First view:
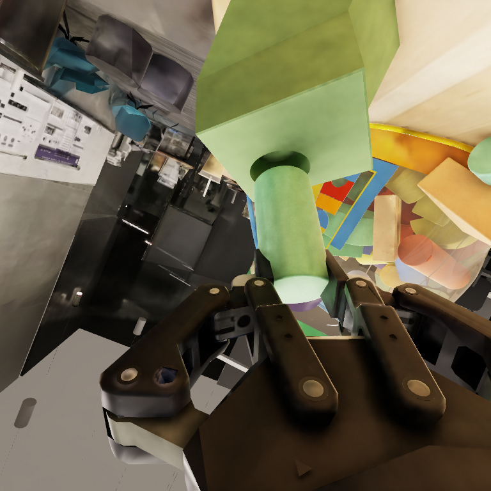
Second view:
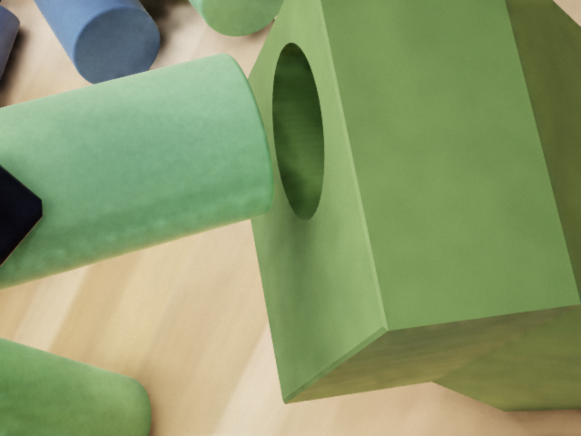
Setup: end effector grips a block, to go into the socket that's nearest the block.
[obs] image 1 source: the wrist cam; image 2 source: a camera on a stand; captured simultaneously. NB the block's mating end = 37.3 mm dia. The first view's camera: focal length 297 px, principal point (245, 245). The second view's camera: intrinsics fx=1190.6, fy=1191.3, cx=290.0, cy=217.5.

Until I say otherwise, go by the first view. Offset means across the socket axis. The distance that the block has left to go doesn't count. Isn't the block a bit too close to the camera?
No
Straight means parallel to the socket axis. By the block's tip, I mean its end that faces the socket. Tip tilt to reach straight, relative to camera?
9° toward the camera.
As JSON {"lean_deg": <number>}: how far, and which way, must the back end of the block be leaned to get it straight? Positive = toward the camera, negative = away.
{"lean_deg": -9}
